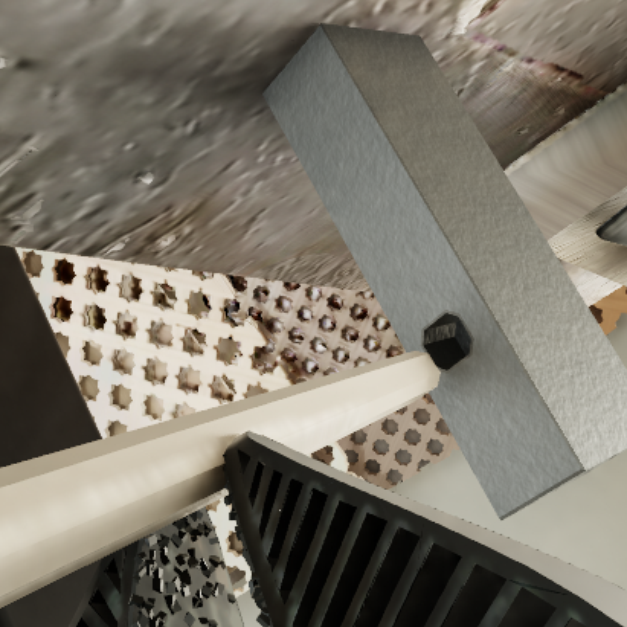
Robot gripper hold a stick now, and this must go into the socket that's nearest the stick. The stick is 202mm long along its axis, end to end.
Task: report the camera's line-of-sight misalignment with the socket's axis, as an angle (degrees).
38
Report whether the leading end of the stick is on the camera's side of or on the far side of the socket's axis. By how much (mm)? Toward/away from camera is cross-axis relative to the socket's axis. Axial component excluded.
0.3 mm to the camera's side
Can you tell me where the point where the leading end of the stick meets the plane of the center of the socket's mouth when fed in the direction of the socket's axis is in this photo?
(454, 364)
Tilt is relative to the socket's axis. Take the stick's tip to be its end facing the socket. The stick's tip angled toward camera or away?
away
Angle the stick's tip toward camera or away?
toward
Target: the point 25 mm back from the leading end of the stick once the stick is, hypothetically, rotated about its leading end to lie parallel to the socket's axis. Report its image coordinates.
(328, 402)
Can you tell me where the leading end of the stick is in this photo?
(413, 376)
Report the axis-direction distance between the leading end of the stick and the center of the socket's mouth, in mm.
14.0
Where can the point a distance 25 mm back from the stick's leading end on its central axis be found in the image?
(381, 389)
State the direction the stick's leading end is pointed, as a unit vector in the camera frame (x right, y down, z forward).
[0.21, 0.01, 0.98]
